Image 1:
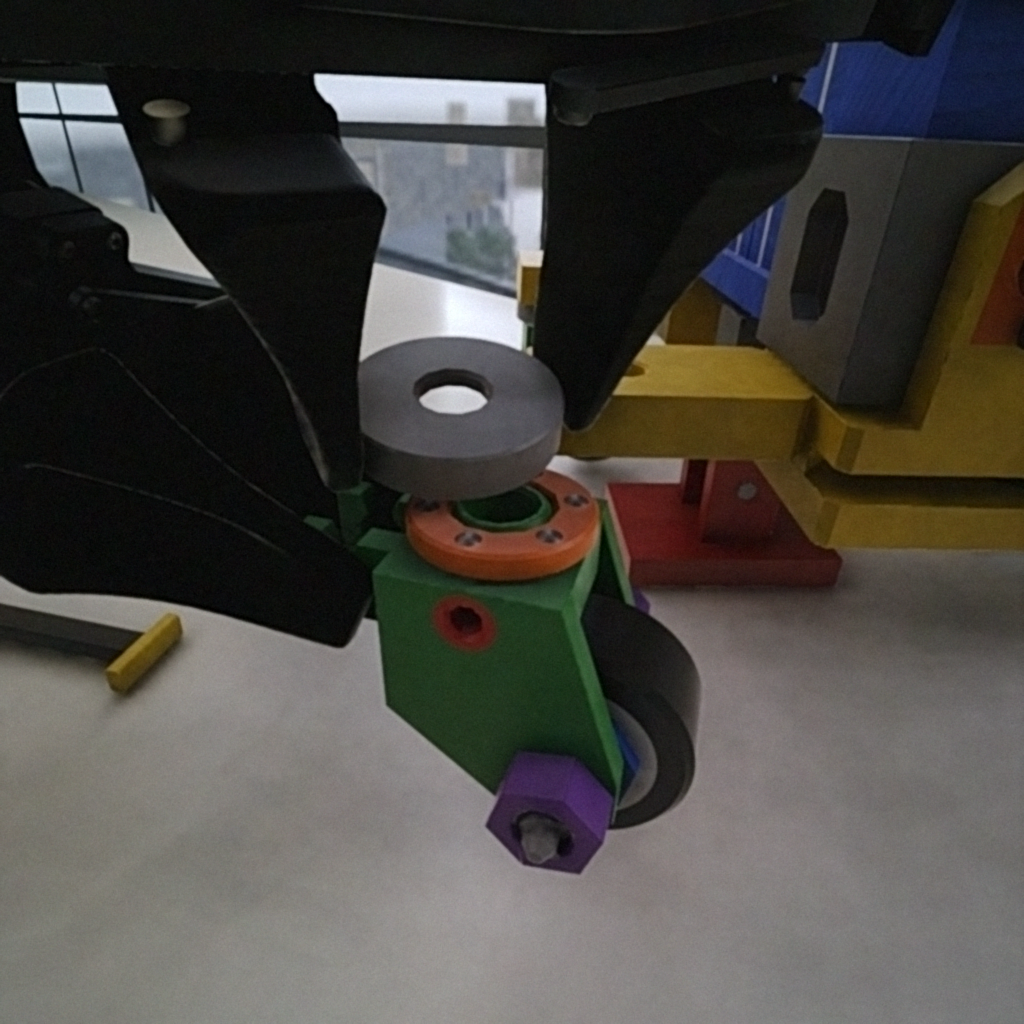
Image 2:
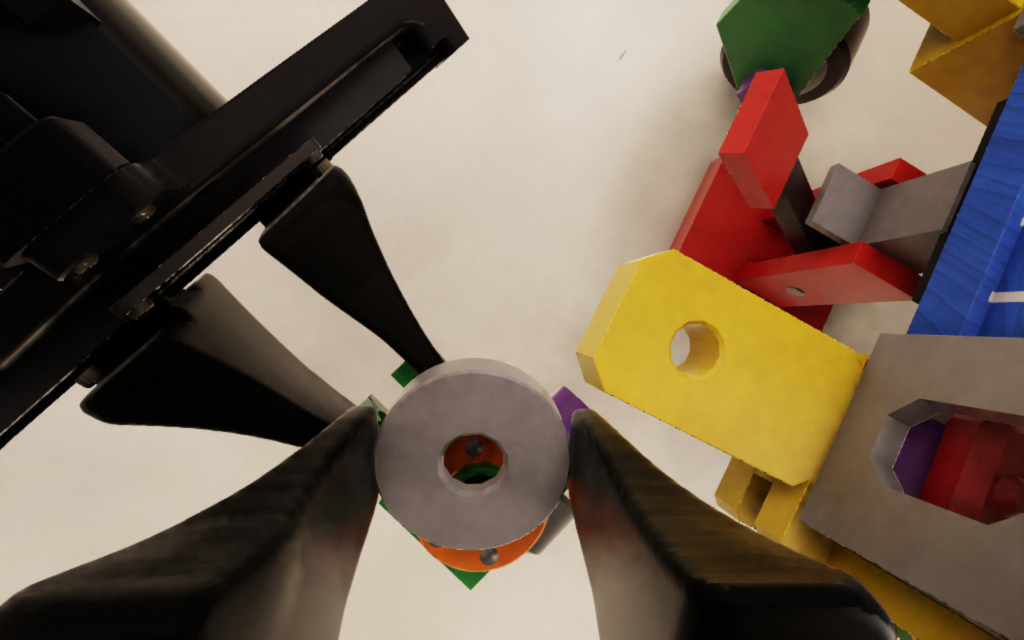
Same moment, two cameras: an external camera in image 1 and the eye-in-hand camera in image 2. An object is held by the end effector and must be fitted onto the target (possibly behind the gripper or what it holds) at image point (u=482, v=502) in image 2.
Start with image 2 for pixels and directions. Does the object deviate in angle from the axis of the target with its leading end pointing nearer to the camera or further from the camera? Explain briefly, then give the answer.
Leading end at (474, 444)
10 mm back along its center line: (473, 464)
If it were straight, that would be at (476, 455)
The difference has a component of 8.4 px further from the camera
At about 4.19 px/mm, that's 8.4 / 4.19 = 2.0 mm
Its rear end leans asin(2.0 / 10) = 12° that way, so its leading end points nearer to the camera
So: nearer
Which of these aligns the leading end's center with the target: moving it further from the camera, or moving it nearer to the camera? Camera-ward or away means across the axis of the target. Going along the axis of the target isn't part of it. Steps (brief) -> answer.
Image 2: leading end at (474, 444), target at (482, 502)
Image 1: leading end at (453, 430), target at (502, 499)
Let g be the gap along the axis, d the offset away from image 2's camera, and s the offset to the right in image 2
s ≈ 0.8 mm
In image 2 it looks -14.2 mm out along the axis: 0.37 g + 0.93 d - 0.01 s = -14.2
In image 1 it looks 14.9 mm out along the axis: 0.88 g - 0.37 d + 0.3 s = 14.9
Solving: g = 8.8 mm, d = -18.8 mm
So: further
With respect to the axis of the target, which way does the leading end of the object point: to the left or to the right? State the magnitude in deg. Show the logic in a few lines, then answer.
Leading end at (474, 444)
10 mm back along its center line: (473, 464)
If it were straight, that would be at (476, 455)
The difference has a component of 4.9 px to the left
At about 4.26 px/mm, that's 4.9 / 4.26 = 1.2 mm
Its rear end leans asin(1.2 / 10) = 7° that way, so its leading end points to the right
So: right, 7°
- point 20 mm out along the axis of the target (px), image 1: (504, 407)
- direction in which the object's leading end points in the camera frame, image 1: [-0.06, 0.73, 0.68]
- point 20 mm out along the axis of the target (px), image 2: (488, 536)
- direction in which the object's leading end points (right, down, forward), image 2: [-0.06, -0.21, 0.98]
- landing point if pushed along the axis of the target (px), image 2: (472, 436)
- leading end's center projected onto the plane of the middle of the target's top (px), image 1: (454, 466)
